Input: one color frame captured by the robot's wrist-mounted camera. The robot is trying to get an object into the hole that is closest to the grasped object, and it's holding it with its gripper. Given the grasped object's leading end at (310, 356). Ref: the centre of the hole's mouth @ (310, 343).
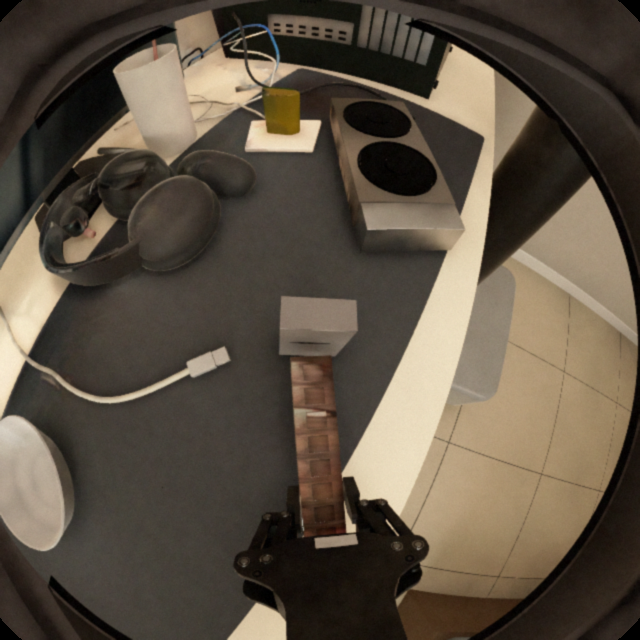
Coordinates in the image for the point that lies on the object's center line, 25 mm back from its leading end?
(313, 393)

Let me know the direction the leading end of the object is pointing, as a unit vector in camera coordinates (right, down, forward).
[-0.08, -0.94, 0.34]

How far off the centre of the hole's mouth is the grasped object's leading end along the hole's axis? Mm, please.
8 mm

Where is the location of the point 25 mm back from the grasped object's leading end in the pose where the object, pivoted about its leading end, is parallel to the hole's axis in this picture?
(310, 393)

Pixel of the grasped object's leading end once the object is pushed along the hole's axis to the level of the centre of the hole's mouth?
(310, 344)

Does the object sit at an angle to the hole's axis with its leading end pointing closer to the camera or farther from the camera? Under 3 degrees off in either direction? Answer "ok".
ok

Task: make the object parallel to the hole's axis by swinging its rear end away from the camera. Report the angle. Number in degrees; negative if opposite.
1

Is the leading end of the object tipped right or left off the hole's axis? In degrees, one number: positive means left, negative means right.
4

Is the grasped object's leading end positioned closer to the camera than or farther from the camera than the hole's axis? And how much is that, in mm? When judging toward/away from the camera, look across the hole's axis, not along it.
Hard to tell from this view: somewhere between 3 mm closer and 9 mm farther. A closer look or another angle would help.

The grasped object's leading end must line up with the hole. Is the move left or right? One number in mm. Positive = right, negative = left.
0
